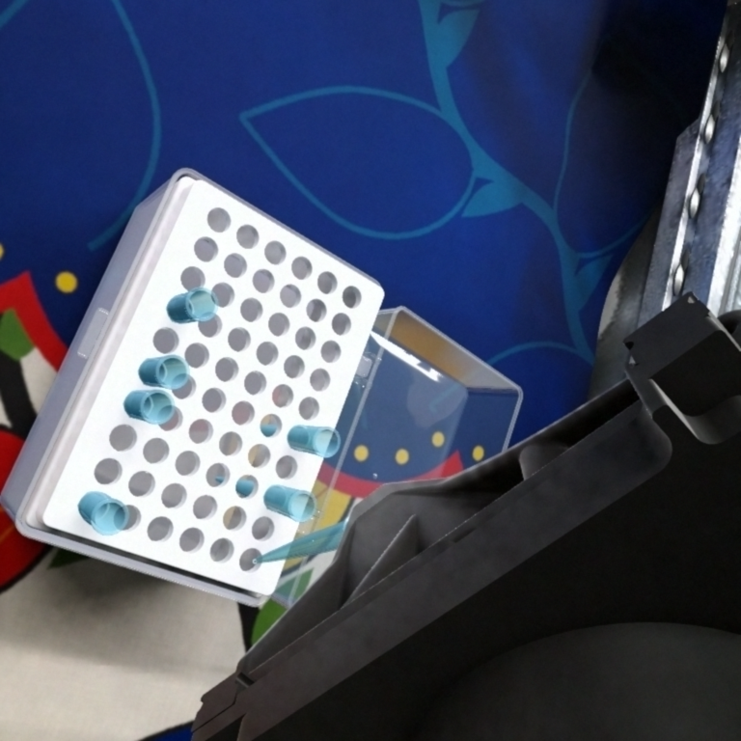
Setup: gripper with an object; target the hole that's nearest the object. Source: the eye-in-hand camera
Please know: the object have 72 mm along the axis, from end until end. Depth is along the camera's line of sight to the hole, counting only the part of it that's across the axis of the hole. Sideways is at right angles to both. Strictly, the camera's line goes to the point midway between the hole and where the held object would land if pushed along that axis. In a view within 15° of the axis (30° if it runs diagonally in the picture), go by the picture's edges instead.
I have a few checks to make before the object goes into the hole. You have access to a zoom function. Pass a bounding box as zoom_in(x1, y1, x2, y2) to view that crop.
zoom_in(200, 520, 300, 620)
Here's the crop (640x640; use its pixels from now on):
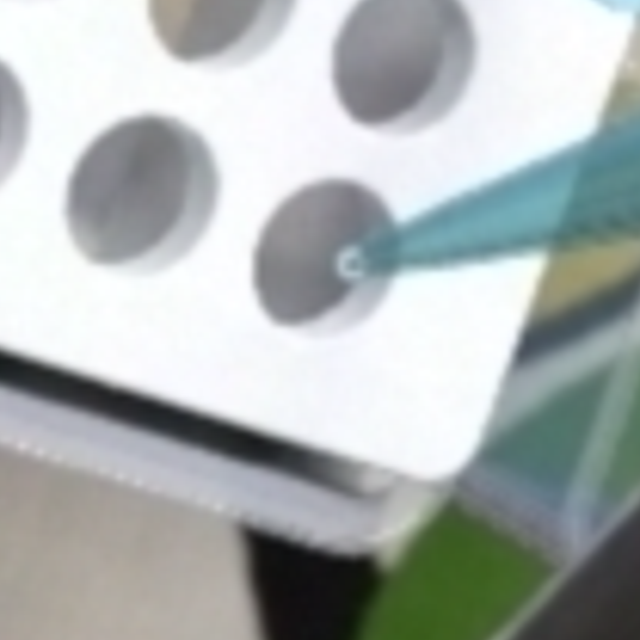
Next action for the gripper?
Swing the object's tail end 20° down in the image, pivoting on its leading end. Then slide it straight in.
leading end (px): [352, 264]
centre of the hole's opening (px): [326, 261]
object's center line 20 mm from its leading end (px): [575, 197]
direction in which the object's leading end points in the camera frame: [-0.62, 0.33, 0.71]
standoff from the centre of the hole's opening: 2.9 mm
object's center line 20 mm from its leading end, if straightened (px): [531, 346]
